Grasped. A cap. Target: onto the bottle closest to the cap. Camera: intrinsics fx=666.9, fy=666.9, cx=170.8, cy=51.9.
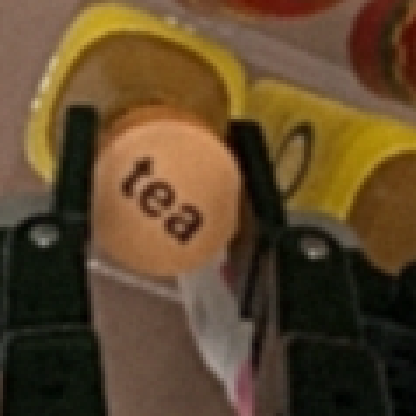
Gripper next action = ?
Move the cap 1.5 mm left and 4.1 mm up in the image. Then slide it straight on.
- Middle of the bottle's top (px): x=151, y=154
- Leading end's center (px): x=158, y=174
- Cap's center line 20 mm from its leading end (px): x=165, y=197
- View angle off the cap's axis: 13°
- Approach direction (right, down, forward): [-0.10, -0.05, 0.99]
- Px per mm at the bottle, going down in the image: 4.4
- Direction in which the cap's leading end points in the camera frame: [-0.09, -0.04, 1.00]

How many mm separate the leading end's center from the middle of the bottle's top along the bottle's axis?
Unclear when looking along the axis: about 0 to 6 mm. A side view would settle it.
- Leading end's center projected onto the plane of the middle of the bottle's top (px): x=157, y=172
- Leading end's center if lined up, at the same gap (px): x=152, y=156
